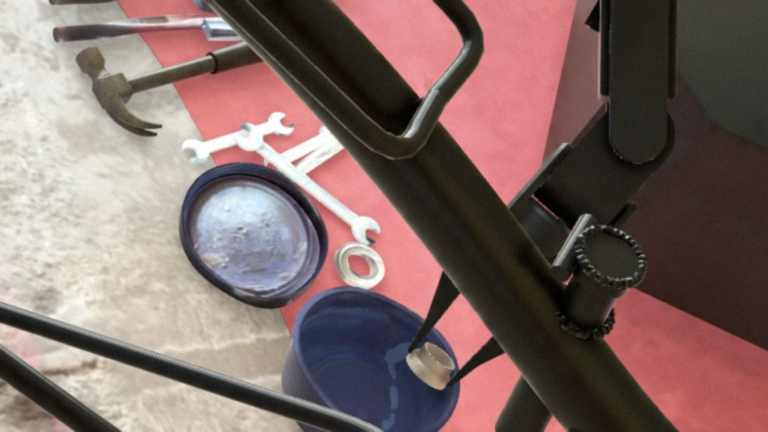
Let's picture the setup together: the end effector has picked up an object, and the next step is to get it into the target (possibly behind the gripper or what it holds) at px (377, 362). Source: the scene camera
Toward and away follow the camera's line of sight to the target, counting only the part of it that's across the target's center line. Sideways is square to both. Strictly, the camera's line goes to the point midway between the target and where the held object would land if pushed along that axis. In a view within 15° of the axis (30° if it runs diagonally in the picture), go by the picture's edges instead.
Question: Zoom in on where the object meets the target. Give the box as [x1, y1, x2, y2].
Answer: [310, 72, 670, 432]
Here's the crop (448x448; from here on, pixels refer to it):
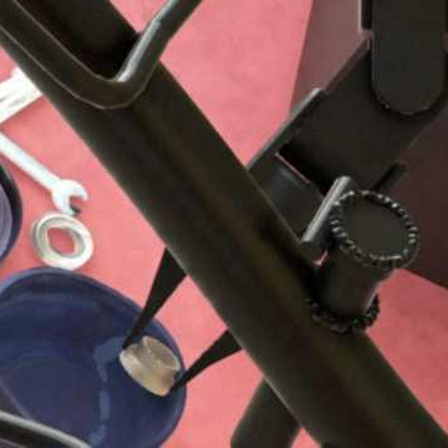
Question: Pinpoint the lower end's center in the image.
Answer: (143, 373)
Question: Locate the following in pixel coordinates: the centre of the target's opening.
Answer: (83, 361)
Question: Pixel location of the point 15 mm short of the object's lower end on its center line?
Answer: (158, 356)
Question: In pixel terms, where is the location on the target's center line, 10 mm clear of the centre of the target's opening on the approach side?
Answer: (90, 353)
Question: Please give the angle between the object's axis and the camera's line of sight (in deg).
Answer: 71°
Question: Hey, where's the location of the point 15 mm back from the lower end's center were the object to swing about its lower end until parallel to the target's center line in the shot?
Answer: (153, 361)
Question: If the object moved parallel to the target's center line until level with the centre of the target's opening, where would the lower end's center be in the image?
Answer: (129, 390)
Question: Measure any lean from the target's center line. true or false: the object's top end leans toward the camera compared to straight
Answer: false
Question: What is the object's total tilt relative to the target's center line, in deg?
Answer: 30°
